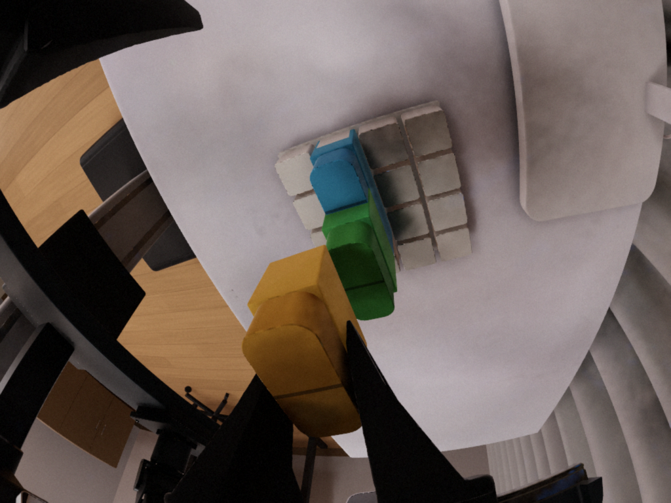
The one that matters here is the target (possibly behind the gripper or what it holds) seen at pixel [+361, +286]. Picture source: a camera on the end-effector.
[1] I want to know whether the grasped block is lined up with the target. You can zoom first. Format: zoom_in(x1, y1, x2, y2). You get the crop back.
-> zoom_in(220, 180, 500, 460)
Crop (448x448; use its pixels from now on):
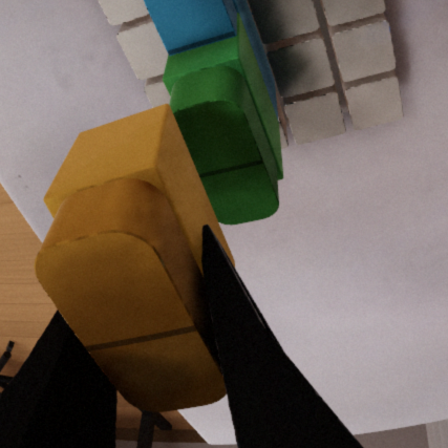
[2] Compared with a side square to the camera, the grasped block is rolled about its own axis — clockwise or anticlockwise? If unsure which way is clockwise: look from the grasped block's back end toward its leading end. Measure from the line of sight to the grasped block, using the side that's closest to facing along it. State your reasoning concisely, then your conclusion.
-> Across its leading end, its midline runs from [119, 214] to [205, 189]
Square to the camera, that would run from [115, 194] to [207, 210]
So it's rolled about 30° anticlockwise
So: Anticlockwise
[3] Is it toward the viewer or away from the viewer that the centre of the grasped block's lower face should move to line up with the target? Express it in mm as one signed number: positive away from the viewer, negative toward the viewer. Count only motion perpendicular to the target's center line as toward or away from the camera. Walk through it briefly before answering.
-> Leading end at [161, 202], target at [225, 170]
Gap along the axis ≈ 22.7 mm
Pushed straight on, it lands at [169, 155]
Its miss has a component of 8.7 px toward the viewer
Scale that way ≈ 2.1 px/mm
Offset = 8.7 / 2.1 = 4.1 mm
So: 4.1
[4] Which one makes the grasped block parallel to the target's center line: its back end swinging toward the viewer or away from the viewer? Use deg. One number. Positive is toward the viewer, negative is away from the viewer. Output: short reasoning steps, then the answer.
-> If it were straight, the grasped block would be seen about 48° from end-on
It's seen about 33° from end-on
Its back end leans 48 - 33 = 15° toward the viewer, so its leading end points away from the viewer
So: -15
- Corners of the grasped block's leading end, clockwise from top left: [77, 133], [168, 102], [235, 262], [155, 282]
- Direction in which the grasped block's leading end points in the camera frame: [0.05, -0.38, 0.92]
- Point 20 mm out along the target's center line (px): [223, 212]
